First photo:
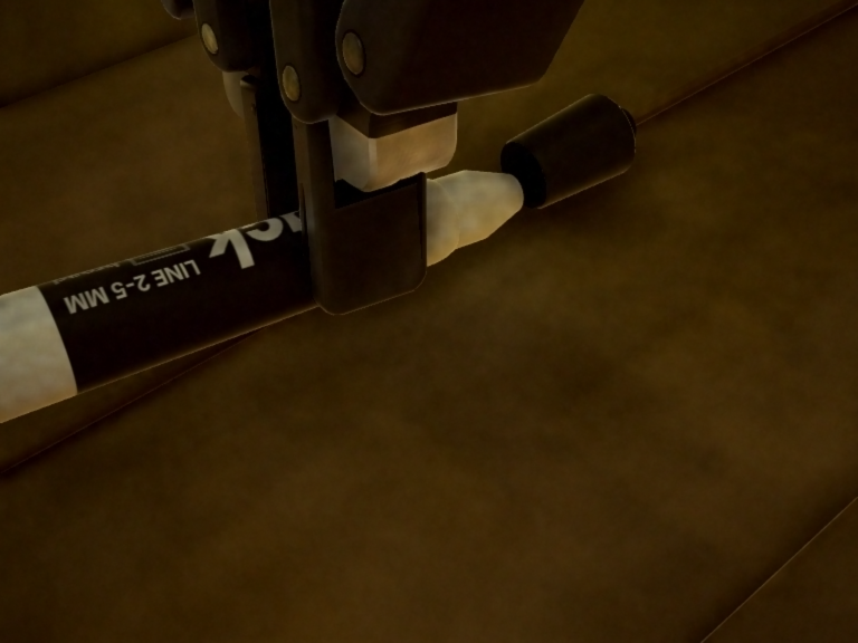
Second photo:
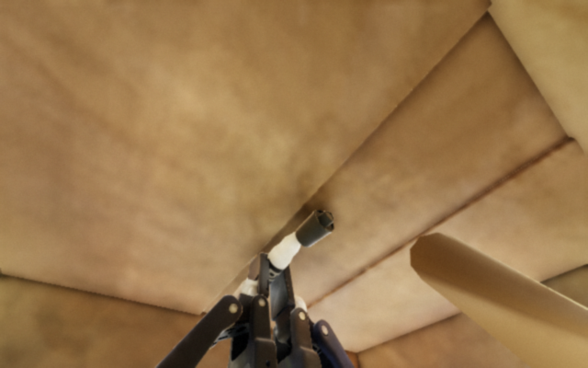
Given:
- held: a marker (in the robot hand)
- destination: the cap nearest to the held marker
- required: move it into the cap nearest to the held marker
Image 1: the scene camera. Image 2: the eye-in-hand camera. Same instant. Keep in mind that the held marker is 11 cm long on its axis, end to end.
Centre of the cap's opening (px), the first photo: (523, 175)
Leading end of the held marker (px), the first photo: (510, 192)
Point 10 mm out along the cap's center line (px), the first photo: (485, 194)
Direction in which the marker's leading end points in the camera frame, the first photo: [0.82, -0.32, 0.47]
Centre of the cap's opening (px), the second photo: (303, 237)
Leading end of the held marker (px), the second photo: (299, 235)
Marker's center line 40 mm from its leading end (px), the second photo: (269, 268)
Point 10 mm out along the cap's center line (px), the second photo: (294, 244)
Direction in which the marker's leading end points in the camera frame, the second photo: [0.59, -0.75, -0.29]
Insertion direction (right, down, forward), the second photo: [0.61, -0.66, -0.43]
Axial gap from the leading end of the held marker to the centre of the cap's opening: 2.7 mm
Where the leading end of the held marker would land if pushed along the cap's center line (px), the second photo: (301, 233)
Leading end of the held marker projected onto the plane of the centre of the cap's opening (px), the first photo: (521, 187)

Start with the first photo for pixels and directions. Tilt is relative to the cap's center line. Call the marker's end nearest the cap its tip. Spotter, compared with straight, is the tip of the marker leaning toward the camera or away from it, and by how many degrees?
Away from the camera, 6°

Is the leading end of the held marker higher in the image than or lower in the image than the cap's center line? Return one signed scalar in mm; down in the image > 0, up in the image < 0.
2.0

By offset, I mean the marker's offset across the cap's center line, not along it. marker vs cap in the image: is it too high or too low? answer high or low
low

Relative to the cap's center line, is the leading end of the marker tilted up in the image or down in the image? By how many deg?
Down, 7 degrees

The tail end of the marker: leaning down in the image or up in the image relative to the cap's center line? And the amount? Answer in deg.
Up, 7 degrees

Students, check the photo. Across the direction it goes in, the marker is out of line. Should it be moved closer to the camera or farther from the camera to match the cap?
Closer

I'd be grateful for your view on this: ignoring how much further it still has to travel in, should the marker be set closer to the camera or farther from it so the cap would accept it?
closer
